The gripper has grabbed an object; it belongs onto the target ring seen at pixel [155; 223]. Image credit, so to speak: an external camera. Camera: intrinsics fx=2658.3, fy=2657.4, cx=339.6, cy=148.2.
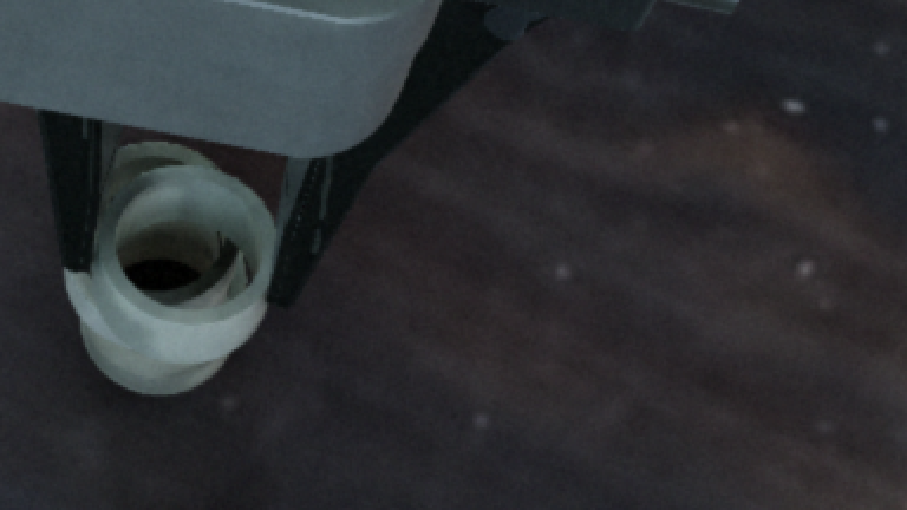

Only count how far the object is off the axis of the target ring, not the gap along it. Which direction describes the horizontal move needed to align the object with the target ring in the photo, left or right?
Left
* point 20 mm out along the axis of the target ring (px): (162, 166)
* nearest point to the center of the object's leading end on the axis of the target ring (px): (156, 216)
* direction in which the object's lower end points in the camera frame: [-0.14, 0.50, 0.86]
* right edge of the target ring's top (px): (243, 234)
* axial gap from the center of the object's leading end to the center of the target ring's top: 2.6 mm
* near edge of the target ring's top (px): (144, 307)
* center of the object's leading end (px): (181, 284)
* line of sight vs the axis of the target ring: 18.8 degrees
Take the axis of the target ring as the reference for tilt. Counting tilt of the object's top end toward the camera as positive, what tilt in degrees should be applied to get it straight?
9.9°
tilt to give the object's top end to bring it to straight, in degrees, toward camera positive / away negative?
+9.9°
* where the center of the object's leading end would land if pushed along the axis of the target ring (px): (180, 290)
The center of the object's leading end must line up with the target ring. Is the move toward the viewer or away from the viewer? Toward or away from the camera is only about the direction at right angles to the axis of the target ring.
away
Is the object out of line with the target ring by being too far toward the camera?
Yes
